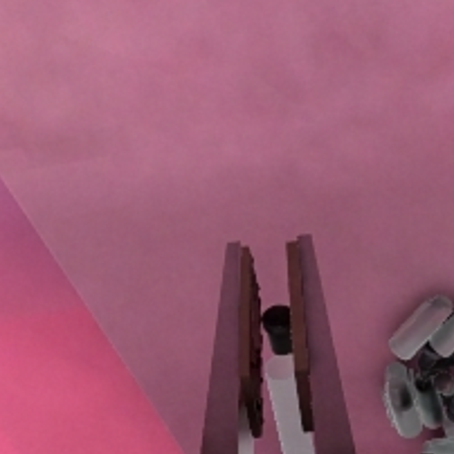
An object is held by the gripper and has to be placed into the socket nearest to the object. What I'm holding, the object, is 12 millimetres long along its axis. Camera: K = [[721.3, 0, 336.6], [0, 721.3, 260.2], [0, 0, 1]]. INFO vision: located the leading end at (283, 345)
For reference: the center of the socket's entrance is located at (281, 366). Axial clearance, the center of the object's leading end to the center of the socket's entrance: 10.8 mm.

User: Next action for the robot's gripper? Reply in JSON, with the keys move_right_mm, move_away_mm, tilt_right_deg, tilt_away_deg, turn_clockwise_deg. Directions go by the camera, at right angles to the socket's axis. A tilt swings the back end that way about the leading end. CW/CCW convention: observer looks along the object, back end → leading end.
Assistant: {"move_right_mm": -1.6, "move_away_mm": 2.6, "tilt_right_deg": 0, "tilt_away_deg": 0, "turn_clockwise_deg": 0}
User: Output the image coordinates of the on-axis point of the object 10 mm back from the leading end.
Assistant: (278, 319)
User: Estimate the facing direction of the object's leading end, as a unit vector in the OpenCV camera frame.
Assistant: [0.07, 0.75, 0.66]
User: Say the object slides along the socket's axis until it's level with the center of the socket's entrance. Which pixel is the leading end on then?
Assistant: (288, 372)
